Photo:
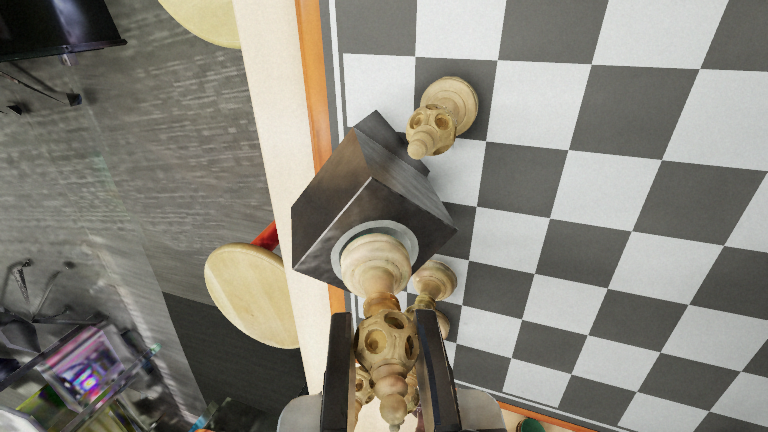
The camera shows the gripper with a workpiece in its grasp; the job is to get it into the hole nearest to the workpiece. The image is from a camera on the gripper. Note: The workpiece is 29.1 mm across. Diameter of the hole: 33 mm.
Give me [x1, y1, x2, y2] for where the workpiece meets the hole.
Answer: [140, 52, 520, 432]
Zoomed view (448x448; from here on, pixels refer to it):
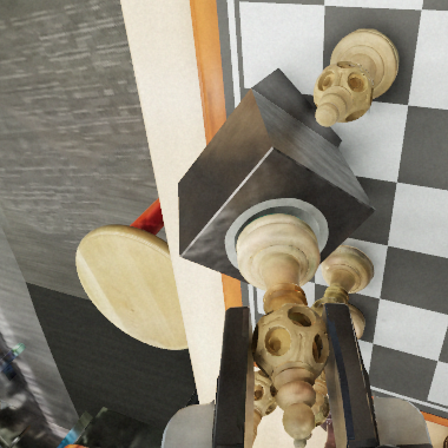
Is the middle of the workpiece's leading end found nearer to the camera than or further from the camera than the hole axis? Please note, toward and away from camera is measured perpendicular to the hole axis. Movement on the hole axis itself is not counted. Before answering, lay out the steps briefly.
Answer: Leading end at (277, 244), hole at (277, 240)
Gap along the axis ≈ 6.2 mm
Pushed straight in, it lands at (273, 233)
Its miss has a component of 8.3 px nearer to the camera
Scale that way ≈ 1.93 px/mm
Offset = 8.3 / 1.93 = 4.3 mm
So: Nearer
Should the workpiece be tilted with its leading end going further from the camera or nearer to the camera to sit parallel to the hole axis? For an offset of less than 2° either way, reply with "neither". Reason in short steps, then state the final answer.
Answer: Leading end at (277, 244)
50 mm back along its center line: (289, 364)
If it were straight, that would be at (312, 369)
The difference has a component of 9.9 px nearer to the camera
At about 2.01 px/mm, that's 9.9 / 2.01 = 4.9 mm
Its tail end leans asin(4.9 / 50) = 6° that way, so its leading end points further from the camera
So: Nearer
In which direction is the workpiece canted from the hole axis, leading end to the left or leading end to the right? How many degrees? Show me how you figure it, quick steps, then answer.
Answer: Leading end at (277, 244)
50 mm back along its center line: (289, 364)
If it were straight, that would be at (312, 369)
The difference has a component of 20.5 px to the left
At about 3.74 px/mm, that's 20.5 / 3.74 = 5.5 mm
Its tail end leans asin(5.5 / 50) = 6° that way, so its leading end points to the right
So: 6° right
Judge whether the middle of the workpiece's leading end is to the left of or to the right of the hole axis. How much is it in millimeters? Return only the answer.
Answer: 0.6 mm left
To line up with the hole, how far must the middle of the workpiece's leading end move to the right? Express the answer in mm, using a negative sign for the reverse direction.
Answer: +0.6
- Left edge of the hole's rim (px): (235, 252)
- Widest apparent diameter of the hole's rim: 86 px
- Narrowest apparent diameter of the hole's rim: 63 px
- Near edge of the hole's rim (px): (268, 207)
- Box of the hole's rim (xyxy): [234, 205, 319, 270]
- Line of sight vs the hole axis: 44°
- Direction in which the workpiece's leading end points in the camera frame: [-0.09, -0.53, 0.84]
